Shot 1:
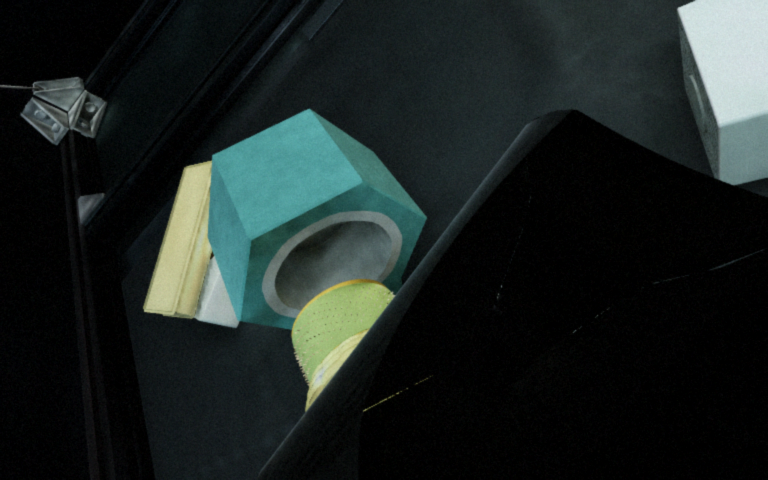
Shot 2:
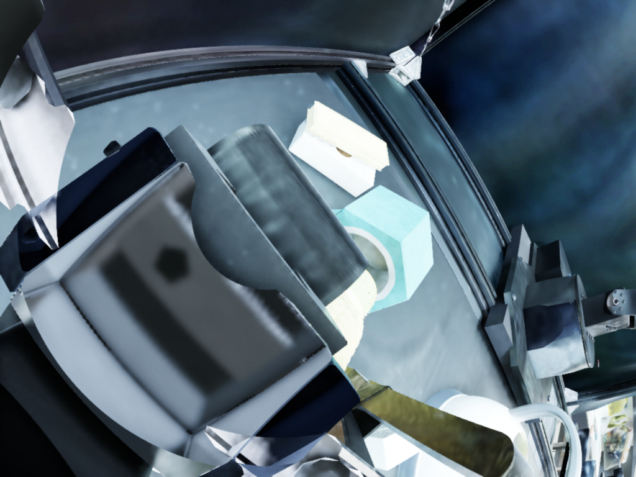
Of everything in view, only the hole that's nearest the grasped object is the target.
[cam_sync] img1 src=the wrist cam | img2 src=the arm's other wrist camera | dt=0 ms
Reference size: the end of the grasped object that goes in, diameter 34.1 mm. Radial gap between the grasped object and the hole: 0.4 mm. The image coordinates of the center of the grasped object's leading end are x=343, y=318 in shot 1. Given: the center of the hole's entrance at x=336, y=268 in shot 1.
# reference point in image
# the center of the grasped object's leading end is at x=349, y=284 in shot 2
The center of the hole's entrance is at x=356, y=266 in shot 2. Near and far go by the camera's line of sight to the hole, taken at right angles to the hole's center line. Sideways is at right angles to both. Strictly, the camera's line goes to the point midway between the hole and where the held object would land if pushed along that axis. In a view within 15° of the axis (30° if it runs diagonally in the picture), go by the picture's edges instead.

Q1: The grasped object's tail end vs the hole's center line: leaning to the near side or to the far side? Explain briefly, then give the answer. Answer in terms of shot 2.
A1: If it were straight, the grasped object would be seen about 48° from end-on
It's seen about 45° from end-on
Its tail end leans 48 - 45 = 3° to the near side, so its leading end points to the far side
So: Near side

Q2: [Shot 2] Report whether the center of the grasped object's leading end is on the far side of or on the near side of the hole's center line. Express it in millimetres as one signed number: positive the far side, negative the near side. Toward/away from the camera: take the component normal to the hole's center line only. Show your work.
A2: Shot 2: leading end at x=349, y=284, hole at x=356, y=266
Shot 1: leading end at x=343, y=318, hole at x=336, y=268
Let g be the gap along the axis, d the offset away from shot 2's camera, and s the offset downward in shot 2
s ≈ 4.0 mm
In shot 2 it looks 7.2 mm out along the axis: 0.71 g + 0.71 d - 0.01 s = 7.2
In shot 1 it looks -4.3 mm across the axis (right is positive): 0.64 d + 0.77 s = -4.3
Solving: g = 21.7 mm, d = -11.5 mm
So: -11.5
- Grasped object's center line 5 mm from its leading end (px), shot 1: x=351, y=334
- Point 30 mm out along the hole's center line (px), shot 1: x=386, y=356
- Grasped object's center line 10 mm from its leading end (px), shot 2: x=337, y=298
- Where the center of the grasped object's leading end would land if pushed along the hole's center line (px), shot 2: x=375, y=259
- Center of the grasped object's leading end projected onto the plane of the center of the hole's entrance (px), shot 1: x=308, y=254

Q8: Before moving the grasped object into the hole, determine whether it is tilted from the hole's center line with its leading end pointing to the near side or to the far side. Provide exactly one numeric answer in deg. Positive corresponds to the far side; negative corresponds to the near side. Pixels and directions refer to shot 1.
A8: +5

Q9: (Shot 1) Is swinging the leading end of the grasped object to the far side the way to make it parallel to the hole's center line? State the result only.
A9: No
